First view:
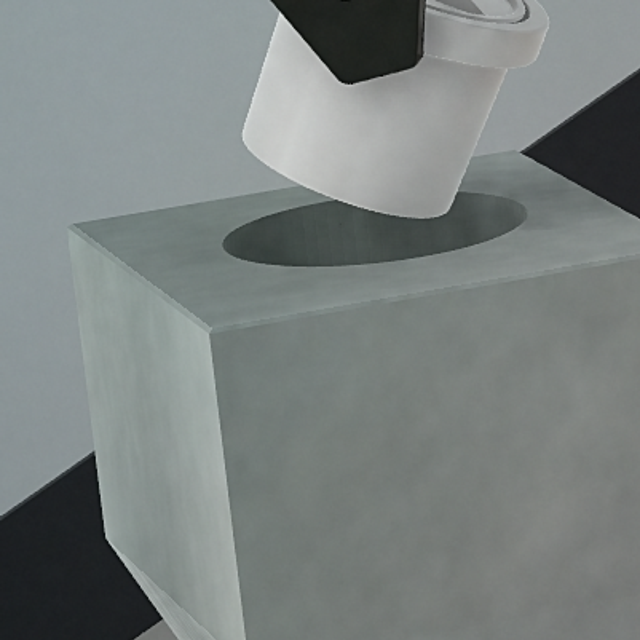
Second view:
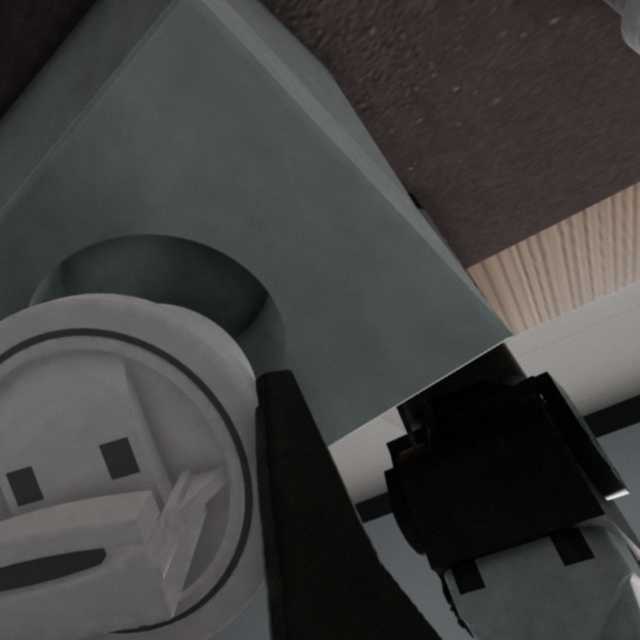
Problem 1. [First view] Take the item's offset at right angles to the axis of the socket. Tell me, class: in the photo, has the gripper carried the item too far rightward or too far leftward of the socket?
It has carried it too far leftward.

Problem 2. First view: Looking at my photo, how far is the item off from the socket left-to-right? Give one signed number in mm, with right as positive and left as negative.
-4.1 mm

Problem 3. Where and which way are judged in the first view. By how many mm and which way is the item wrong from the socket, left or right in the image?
4.1 mm left

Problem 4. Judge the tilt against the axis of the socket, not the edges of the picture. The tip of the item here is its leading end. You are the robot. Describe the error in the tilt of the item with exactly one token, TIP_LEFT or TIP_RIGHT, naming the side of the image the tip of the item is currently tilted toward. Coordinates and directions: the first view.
TIP_LEFT

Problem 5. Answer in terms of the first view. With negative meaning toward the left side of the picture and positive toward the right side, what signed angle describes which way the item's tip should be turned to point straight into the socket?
+25°

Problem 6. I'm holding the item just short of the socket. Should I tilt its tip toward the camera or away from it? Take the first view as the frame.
Toward the camera.

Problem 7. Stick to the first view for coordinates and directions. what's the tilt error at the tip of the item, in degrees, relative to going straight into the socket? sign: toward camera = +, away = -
-5°

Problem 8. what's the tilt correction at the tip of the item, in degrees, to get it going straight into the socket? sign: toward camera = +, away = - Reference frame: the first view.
+5°
